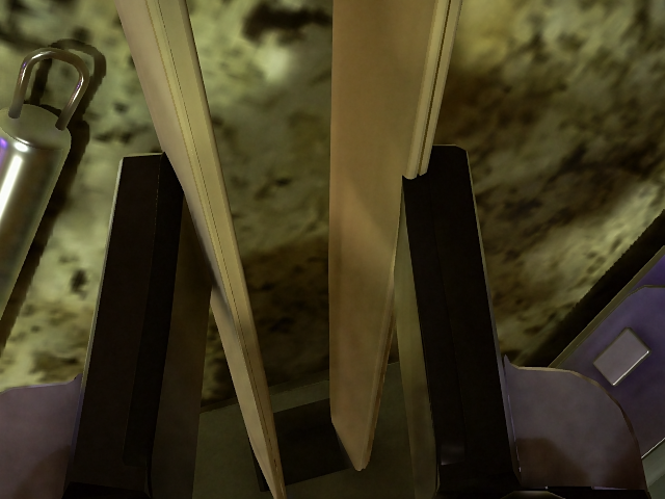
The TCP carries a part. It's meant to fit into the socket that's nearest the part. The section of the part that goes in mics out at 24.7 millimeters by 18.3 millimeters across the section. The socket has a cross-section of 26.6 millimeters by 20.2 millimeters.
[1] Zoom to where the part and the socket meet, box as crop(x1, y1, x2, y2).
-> crop(190, 259, 430, 499)
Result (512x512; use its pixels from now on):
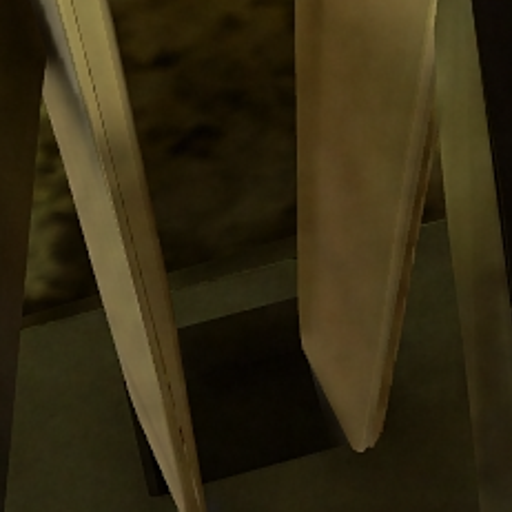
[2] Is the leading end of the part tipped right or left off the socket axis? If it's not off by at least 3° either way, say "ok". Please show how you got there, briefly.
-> Leading end at x=256, y=432
50 mm back along its center line: x=247, y=306
If it were straight, that would be at x=251, y=351
The difference has a component of 4.1 px left
At about 10.49 px/mm, that's 4.1 / 10.49 = 0.4 mm
Its back end leans asin(0.4 / 50) = 0° that way
=> ok
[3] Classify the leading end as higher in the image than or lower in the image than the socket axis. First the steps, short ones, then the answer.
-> Leading end at x=256, y=432, socket at x=231, y=393
Gap along the axis ≈ 11.8 mm
Pushed straight in, it lands at x=256, y=446
Its miss has a component of 52.7 px toward the bottom of the picture
Scale that way ≈ 7.88 px/mm
Offset = 52.7 / 7.88 = 6.7 mm
=> Lower
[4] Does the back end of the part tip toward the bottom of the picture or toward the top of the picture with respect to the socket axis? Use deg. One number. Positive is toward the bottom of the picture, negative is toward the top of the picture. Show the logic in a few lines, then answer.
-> Leading end at x=256, y=432
50 mm back along its center line: x=247, y=306
If it were straight, that would be at x=251, y=351
The difference has a component of 45.6 px toward the top of the picture
At about 10.48 px/mm, that's 45.6 / 10.48 = 4.4 mm
Its back end leans asin(4.4 / 50) = 5° that way, so its leading end points toward the bottom of the picture
=> -5
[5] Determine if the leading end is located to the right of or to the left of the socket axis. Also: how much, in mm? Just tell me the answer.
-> Right, 3.3 mm
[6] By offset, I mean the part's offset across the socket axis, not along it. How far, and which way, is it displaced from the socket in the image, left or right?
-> 3.3 mm right
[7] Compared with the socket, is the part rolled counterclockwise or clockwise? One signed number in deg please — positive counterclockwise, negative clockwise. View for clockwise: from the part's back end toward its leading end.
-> 11
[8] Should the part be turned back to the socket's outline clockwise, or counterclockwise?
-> clockwise
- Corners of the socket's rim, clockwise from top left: x=115, y=344, x=309, y=293, x=351, y=443, x=149, y=499
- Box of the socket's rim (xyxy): [115, 293, 351, 499]
